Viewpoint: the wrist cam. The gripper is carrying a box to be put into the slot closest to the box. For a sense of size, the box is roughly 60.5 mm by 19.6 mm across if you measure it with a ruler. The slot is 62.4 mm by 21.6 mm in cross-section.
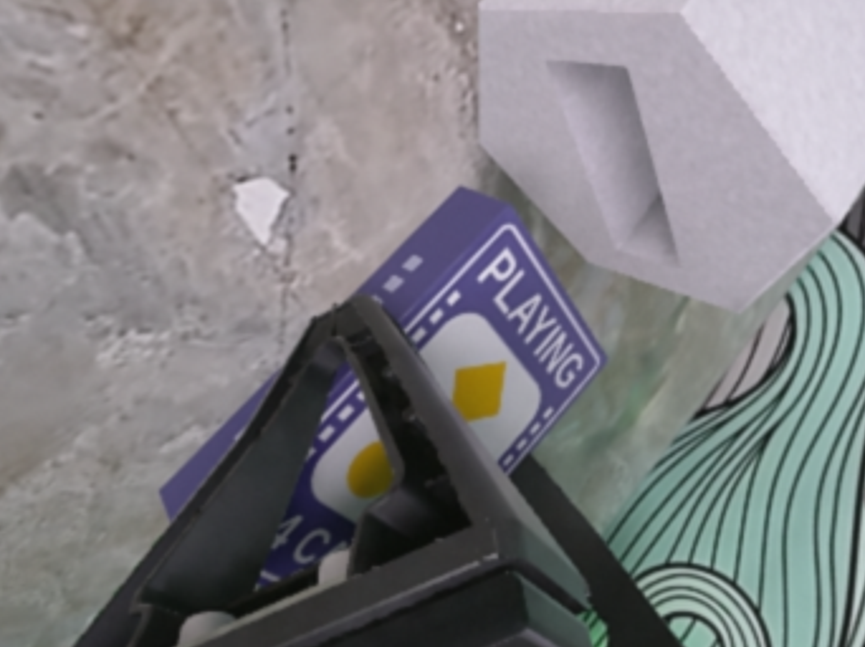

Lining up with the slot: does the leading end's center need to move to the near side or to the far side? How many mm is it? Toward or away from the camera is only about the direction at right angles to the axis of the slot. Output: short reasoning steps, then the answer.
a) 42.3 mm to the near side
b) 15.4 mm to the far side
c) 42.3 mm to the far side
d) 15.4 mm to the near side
Leading end at (541, 278), slot at (620, 175)
Gap along the axis ≈ 27.5 mm
Pushed straight in, it lands at (602, 203)
Its miss has a component of 33.2 px to the far side
Scale that way ≈ 2.15 px/mm
Offset = 33.2 / 2.15 = 15.4 mm
So: d

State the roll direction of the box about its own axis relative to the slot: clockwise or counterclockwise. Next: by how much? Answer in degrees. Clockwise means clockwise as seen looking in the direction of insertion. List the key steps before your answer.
Across its leading end, its midline runs from (484, 192) to (585, 346)
Matched to the slot, that would run from (492, 195) to (578, 342)
So it's rolled about 5° counterclockwise
So: Counterclockwise, 5°

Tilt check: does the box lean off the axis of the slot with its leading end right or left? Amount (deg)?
Right, 3°

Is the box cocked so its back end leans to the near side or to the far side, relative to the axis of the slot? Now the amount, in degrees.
Far side, 5°
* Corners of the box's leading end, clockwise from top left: (459, 183), (512, 202), (610, 360), (561, 333)
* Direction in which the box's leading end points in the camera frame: [0.66, -0.72, 0.22]
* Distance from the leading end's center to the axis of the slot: 15.5 mm
